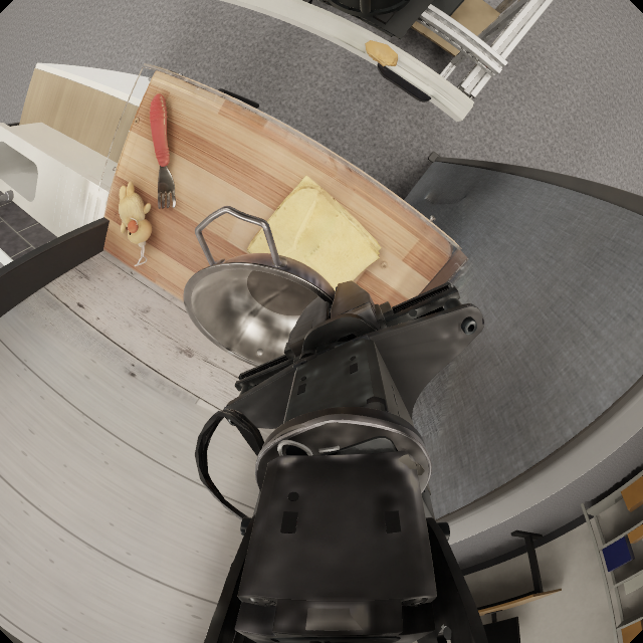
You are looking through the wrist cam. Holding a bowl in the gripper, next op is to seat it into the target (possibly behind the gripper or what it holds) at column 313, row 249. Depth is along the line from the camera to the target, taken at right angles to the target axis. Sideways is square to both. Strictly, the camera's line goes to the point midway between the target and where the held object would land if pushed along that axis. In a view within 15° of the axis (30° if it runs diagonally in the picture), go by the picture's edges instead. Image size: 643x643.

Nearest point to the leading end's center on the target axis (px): [281, 317]
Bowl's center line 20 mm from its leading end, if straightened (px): [273, 306]
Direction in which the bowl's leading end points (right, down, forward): [0.20, -0.78, 0.59]
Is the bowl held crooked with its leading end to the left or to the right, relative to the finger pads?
Right
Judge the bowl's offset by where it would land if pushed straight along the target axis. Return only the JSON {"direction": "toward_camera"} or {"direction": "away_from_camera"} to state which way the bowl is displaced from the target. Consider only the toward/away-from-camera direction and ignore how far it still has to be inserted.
{"direction": "toward_camera"}
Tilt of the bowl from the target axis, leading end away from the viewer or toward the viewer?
Toward
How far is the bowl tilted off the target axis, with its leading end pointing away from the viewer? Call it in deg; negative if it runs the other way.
-21
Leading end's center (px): [281, 290]
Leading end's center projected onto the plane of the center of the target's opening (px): [314, 231]
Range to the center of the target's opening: 32.5 cm
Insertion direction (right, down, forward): [0.12, -0.51, 0.85]
